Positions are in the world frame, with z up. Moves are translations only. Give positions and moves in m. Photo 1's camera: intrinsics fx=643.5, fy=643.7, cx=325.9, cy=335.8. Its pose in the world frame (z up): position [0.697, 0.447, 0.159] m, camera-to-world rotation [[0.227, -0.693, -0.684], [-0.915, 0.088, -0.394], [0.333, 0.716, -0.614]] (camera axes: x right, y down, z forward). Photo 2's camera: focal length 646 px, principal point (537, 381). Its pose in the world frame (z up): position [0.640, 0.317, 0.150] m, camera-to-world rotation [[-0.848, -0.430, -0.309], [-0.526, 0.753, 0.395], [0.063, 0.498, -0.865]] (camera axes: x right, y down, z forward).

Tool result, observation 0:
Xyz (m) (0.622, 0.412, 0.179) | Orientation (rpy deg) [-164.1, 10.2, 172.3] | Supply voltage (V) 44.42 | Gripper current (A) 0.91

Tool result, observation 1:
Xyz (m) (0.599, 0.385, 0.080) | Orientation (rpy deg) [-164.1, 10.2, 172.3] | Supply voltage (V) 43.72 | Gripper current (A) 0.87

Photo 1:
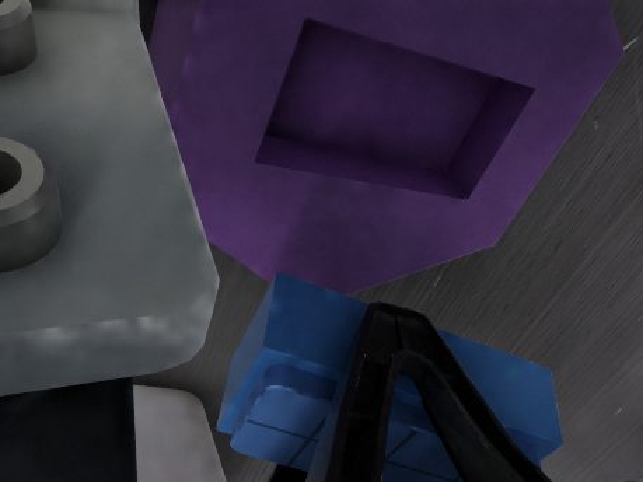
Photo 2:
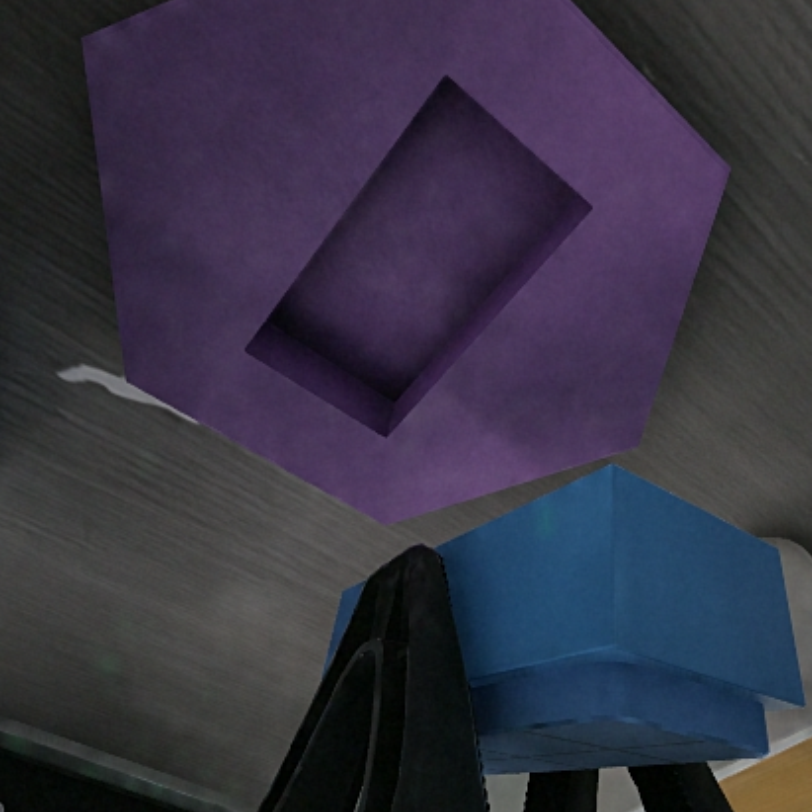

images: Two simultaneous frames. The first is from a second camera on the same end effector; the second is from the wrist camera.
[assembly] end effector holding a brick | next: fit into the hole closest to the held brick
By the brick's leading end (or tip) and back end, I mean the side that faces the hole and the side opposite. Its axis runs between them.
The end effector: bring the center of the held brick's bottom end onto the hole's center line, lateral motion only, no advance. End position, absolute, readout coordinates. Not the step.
(0.632, 0.371, 0.080)
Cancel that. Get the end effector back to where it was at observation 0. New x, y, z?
(0.622, 0.412, 0.179)
